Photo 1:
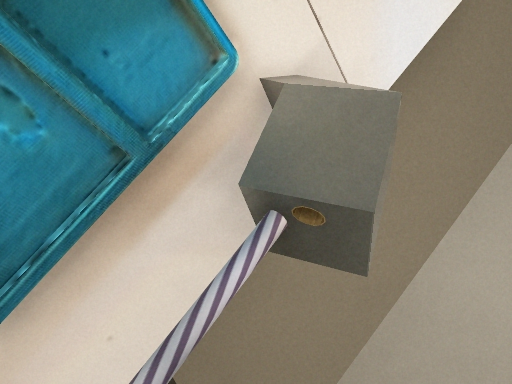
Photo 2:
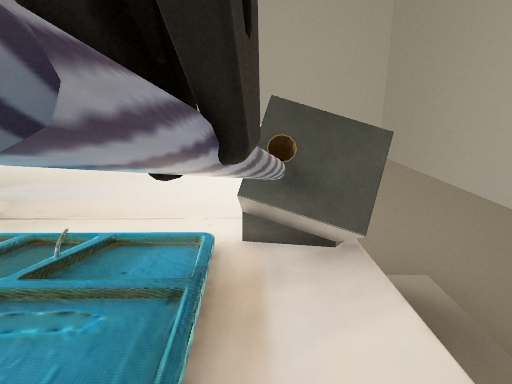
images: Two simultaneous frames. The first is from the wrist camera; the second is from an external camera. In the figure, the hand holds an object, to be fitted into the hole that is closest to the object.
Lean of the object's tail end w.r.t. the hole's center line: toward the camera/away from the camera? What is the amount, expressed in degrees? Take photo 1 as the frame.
toward, 2 deg

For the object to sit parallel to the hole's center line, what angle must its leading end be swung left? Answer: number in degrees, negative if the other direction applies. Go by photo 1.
15

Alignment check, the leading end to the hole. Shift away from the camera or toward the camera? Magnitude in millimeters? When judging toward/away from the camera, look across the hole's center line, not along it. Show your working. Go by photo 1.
Photo 1: leading end at [277, 218], hole at [308, 216]
Photo 2: leading end at [274, 169], hole at [281, 148]
Let g be the gap along the axis, d the offset away from photo 1's camera, and s the offset to the right in photo 1
s ≈ -8.5 mm
In photo 1 it looks 3.5 mm out along the axis: 0.89 g + 0.46 d + 0.02 s = 3.5
In photo 2 it looks -0.7 mm across the axis (right is positive): 0.93 d + 0.36 s = -0.7
Solving: g = 2.8 mm, d = 2.5 mm
Answer: toward, 2.5 mm

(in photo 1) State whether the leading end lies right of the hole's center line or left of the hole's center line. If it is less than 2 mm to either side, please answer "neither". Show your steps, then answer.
Leading end at [277, 218], hole at [308, 216]
Gap along the axis ≈ 2.8 mm
Pushed straight in, it lands at [280, 210]
Its miss has a component of 27.9 px left
Scale that way ≈ 3.26 px/mm
Offset = 27.9 / 3.26 = 8.6 mm
Answer: left
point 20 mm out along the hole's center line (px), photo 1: [288, 276]
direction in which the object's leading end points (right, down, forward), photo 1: [0.58, -0.68, 0.45]
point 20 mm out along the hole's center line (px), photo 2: [286, 128]
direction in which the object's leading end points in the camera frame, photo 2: [0.18, -0.03, 0.98]
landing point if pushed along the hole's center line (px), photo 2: [274, 171]

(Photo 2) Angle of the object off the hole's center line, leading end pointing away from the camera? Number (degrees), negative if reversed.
14

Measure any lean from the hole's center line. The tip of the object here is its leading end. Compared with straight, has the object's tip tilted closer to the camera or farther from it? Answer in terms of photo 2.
Farther from the camera.
